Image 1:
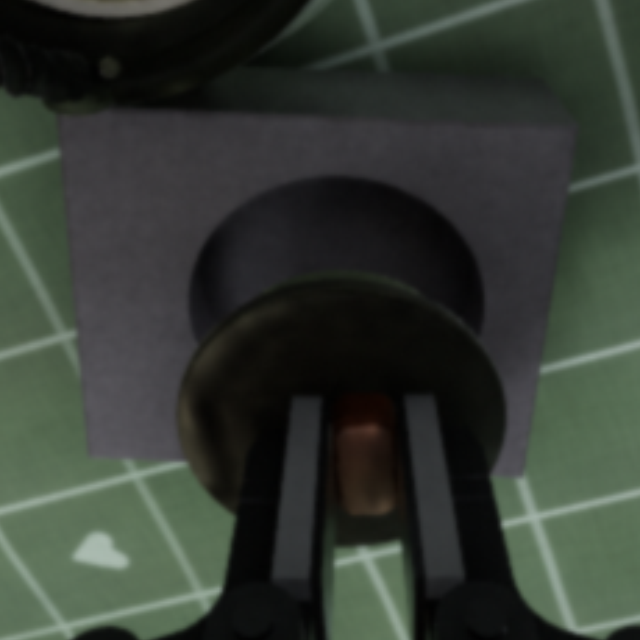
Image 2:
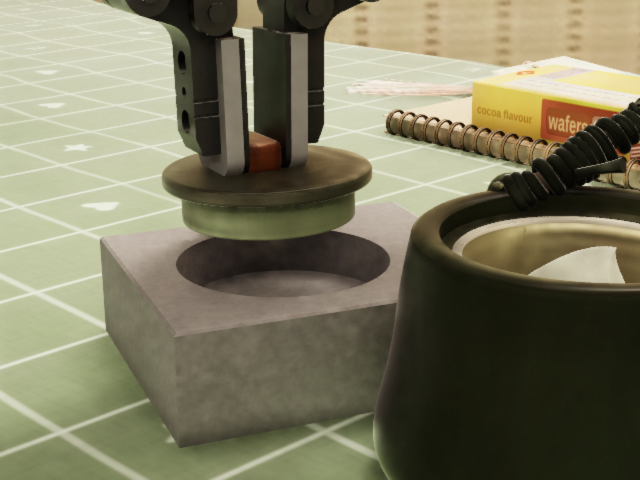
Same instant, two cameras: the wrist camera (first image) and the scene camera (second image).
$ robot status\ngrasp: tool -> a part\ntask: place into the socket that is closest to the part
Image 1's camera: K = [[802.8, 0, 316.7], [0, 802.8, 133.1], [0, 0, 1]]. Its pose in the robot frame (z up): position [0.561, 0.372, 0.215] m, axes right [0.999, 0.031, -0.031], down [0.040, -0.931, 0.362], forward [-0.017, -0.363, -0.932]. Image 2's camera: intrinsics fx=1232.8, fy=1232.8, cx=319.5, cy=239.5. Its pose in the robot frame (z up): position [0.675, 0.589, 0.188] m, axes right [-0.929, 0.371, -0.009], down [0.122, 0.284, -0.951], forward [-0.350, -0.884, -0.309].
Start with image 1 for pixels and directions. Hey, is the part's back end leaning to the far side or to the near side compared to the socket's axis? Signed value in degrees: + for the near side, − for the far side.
-1
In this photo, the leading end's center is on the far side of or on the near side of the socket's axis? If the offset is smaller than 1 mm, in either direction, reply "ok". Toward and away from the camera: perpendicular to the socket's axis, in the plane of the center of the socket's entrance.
Far side
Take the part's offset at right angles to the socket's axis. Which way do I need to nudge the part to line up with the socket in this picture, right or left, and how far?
Left, 1 mm
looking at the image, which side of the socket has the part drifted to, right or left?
right
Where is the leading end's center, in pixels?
(340, 376)
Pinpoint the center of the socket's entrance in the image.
(335, 310)
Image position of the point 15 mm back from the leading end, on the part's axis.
(340, 432)
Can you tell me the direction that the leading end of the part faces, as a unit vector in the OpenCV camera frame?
[0.02, -0.38, 0.92]
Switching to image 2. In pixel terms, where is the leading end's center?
(269, 215)
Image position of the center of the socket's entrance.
(283, 259)
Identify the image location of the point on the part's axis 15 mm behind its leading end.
(266, 164)
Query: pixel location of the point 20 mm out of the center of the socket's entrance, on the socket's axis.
(282, 191)
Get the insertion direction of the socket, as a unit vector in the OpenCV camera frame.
[0.01, 0.95, 0.31]
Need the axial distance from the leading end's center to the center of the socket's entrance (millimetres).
11
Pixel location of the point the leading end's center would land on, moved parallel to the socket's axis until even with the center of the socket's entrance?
(269, 252)
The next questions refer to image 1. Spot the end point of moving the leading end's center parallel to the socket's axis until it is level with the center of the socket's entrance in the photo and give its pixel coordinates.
(340, 342)
